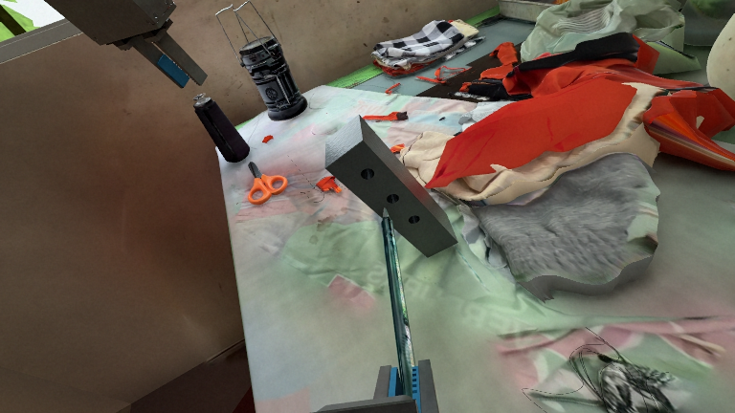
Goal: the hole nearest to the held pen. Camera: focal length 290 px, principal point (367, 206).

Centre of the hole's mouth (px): (392, 198)
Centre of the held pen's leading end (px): (384, 207)
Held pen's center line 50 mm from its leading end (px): (392, 265)
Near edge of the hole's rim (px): (391, 194)
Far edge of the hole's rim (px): (393, 203)
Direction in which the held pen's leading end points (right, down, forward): [-0.07, -0.76, 0.64]
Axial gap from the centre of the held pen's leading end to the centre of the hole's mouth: 0.0139 m
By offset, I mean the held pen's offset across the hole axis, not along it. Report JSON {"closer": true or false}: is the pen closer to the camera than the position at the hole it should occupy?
{"closer": true}
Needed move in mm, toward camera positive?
-6.1 mm
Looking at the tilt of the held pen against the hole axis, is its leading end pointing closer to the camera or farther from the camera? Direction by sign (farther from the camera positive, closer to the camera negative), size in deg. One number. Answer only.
-6
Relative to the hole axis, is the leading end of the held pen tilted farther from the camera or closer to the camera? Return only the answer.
Closer
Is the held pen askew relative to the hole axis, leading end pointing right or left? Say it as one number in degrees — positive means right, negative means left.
2
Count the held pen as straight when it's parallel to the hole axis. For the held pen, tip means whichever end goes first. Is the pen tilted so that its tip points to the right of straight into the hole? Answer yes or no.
yes
